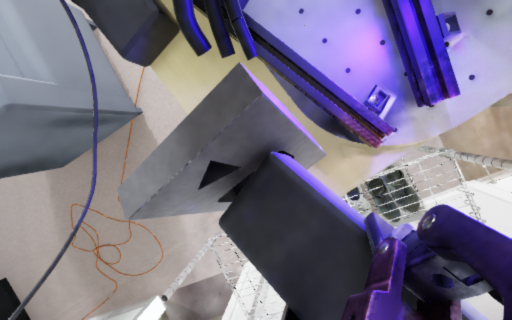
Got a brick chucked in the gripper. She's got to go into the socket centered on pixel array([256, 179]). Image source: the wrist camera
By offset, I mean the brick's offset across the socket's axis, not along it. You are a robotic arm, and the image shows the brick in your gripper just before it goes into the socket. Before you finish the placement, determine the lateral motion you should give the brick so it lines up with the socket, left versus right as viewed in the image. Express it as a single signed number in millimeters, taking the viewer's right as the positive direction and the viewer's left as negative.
+6 mm
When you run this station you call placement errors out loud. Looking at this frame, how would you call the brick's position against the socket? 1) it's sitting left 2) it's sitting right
1
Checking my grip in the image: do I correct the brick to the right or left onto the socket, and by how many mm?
Right, 6 mm
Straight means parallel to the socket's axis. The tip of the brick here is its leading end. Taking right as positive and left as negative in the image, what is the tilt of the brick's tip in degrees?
-14.7°
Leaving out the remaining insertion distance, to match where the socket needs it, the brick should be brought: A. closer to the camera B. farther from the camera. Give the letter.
B
